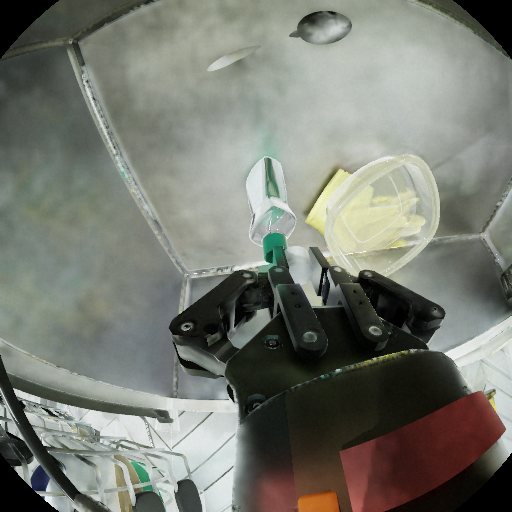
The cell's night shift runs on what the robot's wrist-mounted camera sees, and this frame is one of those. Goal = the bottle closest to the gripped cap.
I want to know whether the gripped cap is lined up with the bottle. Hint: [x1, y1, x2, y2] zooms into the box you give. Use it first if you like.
[240, 220, 340, 320]
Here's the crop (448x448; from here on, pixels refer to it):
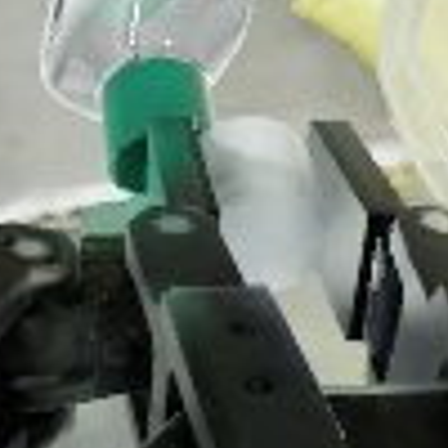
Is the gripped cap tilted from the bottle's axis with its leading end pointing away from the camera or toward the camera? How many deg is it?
13.1 degrees away
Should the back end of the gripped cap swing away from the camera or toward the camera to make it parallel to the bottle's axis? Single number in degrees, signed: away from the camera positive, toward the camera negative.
13.1
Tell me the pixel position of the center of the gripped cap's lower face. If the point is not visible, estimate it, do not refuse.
[244, 171]
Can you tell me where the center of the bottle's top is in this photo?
[165, 164]
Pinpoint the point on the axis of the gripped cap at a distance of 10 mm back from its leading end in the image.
[253, 210]
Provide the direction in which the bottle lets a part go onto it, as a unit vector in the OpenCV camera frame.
[-0.06, -0.78, 0.62]
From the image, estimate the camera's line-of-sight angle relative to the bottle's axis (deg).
52.6
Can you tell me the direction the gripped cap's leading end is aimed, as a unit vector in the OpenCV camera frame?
[-0.03, -0.63, 0.78]
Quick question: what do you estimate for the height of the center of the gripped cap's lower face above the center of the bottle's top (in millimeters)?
4.9
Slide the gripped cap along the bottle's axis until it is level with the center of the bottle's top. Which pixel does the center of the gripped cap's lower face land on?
[239, 148]
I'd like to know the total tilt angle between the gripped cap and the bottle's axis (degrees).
13.1
